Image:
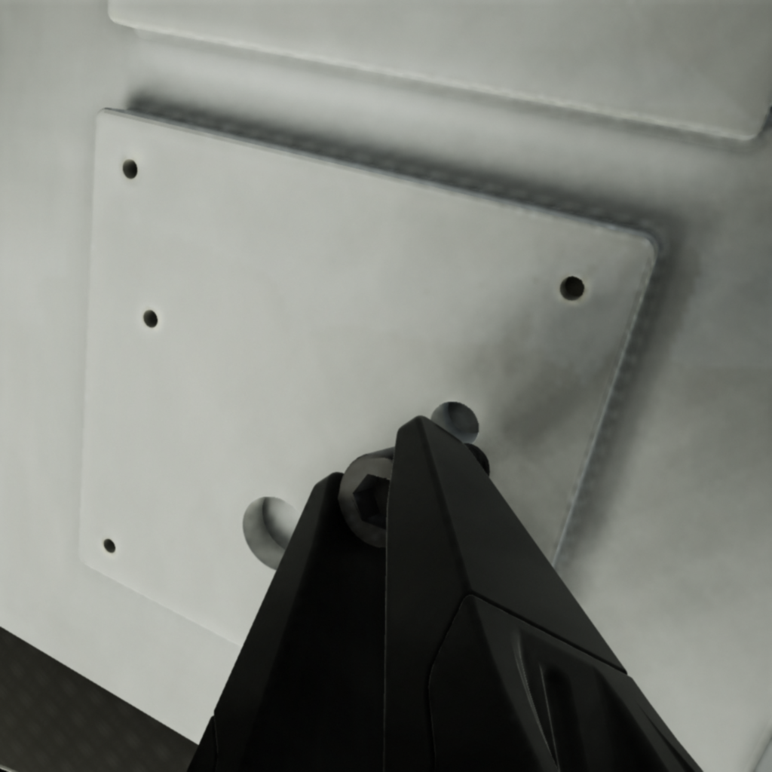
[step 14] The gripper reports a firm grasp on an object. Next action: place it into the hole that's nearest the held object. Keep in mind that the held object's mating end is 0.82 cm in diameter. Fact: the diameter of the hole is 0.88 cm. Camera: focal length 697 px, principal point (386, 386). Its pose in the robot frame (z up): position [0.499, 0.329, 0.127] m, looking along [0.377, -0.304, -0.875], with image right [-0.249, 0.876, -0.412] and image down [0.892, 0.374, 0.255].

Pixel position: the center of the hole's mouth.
(454, 426)
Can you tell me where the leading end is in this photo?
(467, 467)
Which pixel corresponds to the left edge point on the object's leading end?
(445, 462)
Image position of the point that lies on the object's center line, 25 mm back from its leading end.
(388, 496)
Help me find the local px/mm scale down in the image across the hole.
5.3
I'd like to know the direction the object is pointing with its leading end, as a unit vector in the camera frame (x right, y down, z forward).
[0.54, -0.07, 0.84]
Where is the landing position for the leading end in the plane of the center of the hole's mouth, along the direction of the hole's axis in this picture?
(480, 452)
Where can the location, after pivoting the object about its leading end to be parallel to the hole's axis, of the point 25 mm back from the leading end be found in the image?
(410, 532)
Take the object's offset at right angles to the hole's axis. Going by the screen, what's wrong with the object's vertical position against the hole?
It's low
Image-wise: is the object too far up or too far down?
Too far down
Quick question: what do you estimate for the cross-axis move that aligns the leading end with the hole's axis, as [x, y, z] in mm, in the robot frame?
[-2.7, -5.9, 0.0]
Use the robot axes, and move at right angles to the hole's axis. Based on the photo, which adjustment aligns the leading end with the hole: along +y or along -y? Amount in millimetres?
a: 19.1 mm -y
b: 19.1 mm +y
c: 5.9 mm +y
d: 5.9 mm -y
d
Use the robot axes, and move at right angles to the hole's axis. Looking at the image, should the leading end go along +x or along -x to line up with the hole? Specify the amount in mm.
-x, 2.7 mm
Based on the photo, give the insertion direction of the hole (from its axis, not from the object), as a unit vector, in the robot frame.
[0.00, 0.00, -1.00]
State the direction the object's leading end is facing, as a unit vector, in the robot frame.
[0.12, 0.19, -0.97]
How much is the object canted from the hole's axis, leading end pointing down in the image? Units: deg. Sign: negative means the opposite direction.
10
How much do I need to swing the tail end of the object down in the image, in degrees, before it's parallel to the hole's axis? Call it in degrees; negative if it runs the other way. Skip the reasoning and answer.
10
